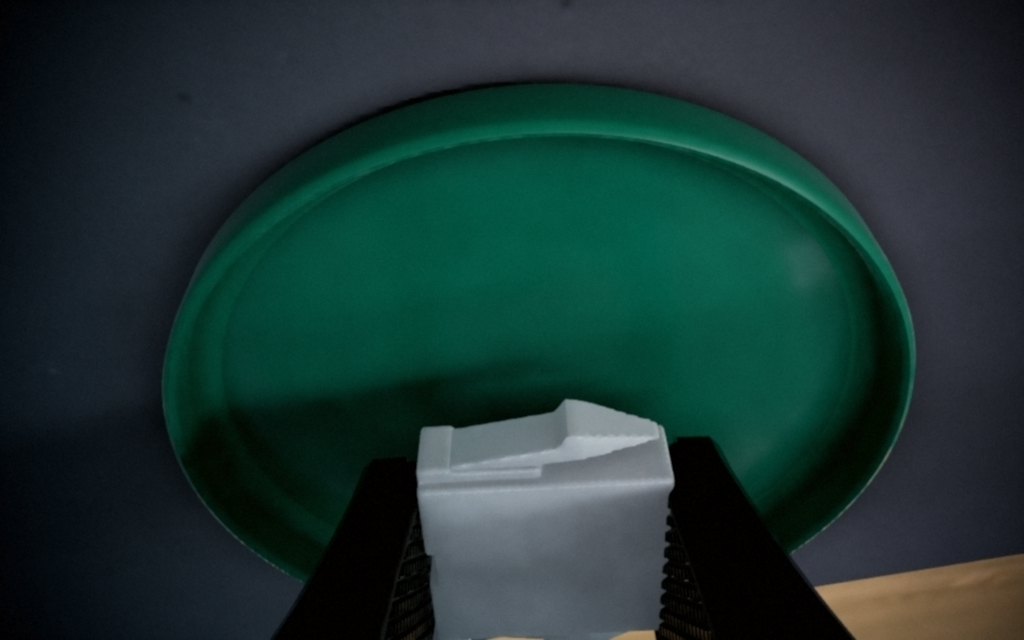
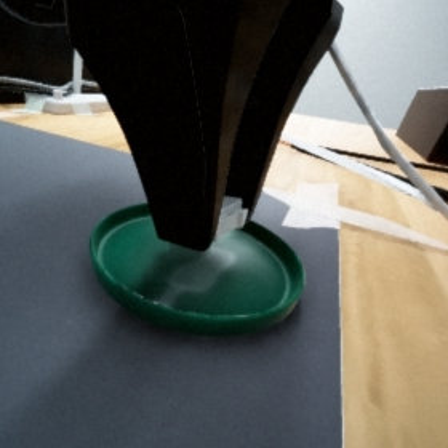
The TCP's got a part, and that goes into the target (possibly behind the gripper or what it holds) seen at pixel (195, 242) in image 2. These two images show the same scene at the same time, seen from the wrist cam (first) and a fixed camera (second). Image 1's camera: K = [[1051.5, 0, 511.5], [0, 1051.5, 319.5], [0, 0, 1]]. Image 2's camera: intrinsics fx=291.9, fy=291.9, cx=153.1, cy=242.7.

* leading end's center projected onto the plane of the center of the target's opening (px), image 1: x=542, y=444
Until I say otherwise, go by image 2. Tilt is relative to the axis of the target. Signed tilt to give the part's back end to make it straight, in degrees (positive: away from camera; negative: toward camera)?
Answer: -4°
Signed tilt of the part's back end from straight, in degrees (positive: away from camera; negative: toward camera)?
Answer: +4°
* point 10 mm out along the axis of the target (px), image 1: x=546, y=506
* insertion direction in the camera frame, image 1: [-0.04, -0.69, 0.73]
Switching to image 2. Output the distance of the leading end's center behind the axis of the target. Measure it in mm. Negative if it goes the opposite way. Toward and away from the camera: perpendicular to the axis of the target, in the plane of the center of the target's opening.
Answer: -0.5
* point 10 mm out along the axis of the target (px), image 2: x=200, y=221
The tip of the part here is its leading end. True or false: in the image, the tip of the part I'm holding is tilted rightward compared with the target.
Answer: True
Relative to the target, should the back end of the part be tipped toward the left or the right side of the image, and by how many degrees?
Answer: Toward the right side, 11 degrees
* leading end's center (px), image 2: x=202, y=225
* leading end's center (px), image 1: x=546, y=505
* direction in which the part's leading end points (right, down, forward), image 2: [0.06, 0.91, 0.41]
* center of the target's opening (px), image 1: x=541, y=437
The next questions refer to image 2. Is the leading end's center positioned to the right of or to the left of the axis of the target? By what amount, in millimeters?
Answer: right, 1.1 mm
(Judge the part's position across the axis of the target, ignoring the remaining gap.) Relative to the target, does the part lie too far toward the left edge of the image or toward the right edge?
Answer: It lies too far toward the right edge.
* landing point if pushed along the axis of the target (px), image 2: x=198, y=243
